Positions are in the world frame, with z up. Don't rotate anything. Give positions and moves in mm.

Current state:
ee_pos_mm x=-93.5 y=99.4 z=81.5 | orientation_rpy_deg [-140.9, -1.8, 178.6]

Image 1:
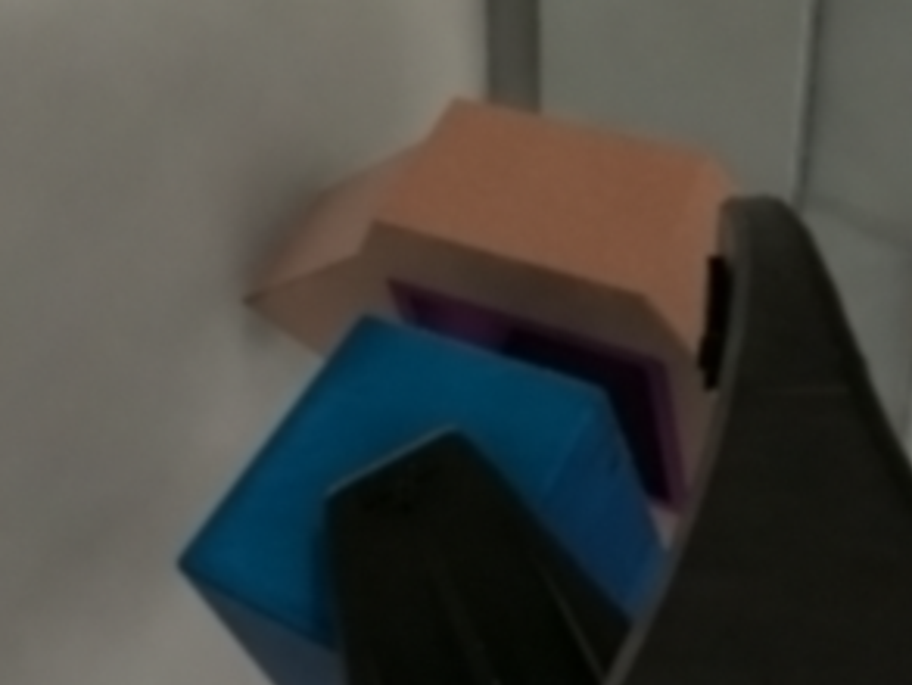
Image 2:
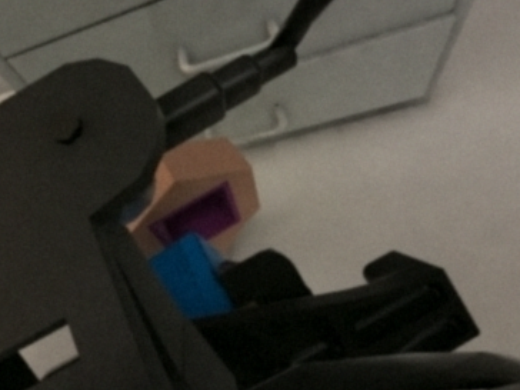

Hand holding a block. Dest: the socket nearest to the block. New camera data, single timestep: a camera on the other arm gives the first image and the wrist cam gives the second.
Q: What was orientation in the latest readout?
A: [-140.9, -1.8, 178.6]
